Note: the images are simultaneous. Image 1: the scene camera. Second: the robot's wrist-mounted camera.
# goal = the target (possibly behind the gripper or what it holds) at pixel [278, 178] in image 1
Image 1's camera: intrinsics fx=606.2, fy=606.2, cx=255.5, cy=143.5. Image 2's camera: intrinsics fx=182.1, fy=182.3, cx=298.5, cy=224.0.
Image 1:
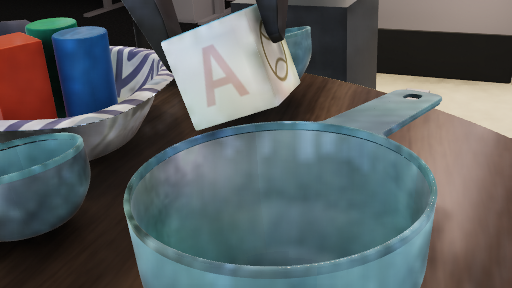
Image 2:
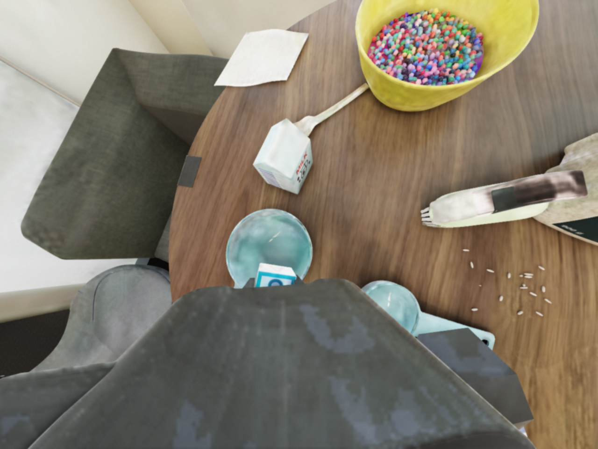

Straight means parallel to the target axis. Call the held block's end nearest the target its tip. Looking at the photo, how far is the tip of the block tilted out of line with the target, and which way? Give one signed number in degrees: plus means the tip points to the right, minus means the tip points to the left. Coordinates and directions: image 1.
17°

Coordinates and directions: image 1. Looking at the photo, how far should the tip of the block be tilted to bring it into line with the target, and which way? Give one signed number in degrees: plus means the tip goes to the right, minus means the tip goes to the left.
-17°

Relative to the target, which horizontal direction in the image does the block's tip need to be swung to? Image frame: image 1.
Left

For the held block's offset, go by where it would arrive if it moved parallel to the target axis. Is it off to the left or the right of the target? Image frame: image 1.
left

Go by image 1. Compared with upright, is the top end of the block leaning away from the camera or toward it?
away

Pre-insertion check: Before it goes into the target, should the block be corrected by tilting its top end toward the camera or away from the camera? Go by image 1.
Its top end should be tilted 12° toward the camera.

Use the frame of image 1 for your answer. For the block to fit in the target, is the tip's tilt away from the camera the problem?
No

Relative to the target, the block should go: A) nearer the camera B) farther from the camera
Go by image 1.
A
